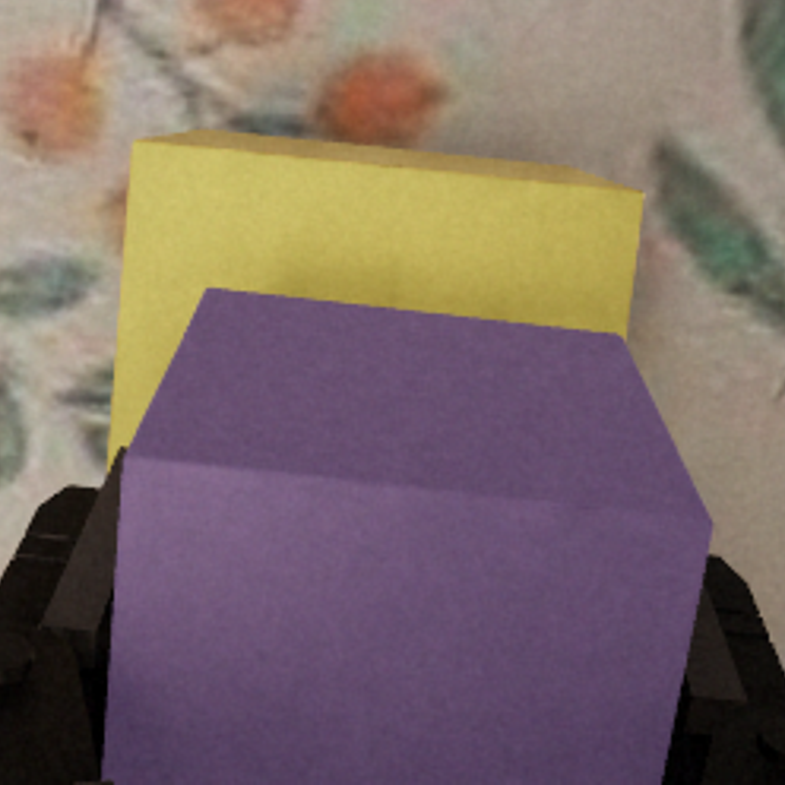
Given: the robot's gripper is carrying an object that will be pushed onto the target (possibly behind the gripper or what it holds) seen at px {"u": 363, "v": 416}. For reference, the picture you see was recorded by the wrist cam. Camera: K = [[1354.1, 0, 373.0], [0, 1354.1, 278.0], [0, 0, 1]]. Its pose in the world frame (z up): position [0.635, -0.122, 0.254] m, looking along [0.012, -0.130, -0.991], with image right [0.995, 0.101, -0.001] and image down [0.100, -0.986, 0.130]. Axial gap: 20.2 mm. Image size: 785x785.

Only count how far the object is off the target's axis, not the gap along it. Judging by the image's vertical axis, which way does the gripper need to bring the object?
Up
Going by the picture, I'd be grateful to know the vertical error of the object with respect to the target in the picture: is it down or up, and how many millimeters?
Down, 6 mm
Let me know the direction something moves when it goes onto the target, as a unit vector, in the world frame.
[0.00, 0.00, -1.00]
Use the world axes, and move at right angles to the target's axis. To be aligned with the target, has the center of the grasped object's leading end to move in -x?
Yes
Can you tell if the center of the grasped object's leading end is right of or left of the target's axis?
Right
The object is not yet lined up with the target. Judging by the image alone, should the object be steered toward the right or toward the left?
Toward the left
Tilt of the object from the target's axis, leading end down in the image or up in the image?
Up
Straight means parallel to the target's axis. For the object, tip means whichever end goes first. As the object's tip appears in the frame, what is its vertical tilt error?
Tip tilted up
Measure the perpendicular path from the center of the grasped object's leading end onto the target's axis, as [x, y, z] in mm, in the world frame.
[-4.1, 5.5, 0.0]
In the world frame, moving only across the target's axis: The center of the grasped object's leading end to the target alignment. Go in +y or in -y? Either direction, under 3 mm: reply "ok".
+y
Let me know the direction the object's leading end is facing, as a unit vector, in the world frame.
[0.00, 0.15, -0.99]
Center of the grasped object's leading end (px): (390, 500)
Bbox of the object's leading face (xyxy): [175, 285, 623, 698]
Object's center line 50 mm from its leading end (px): (385, 746)
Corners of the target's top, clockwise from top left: (129, 137), (647, 190), (585, 681), (91, 633)
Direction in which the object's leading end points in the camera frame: [0.02, -0.28, 0.96]
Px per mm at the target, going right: 7.2
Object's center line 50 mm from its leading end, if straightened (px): (396, 667)
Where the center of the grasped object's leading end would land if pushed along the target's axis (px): (388, 458)
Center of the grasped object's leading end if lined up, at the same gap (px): (361, 454)
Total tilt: 9 degrees
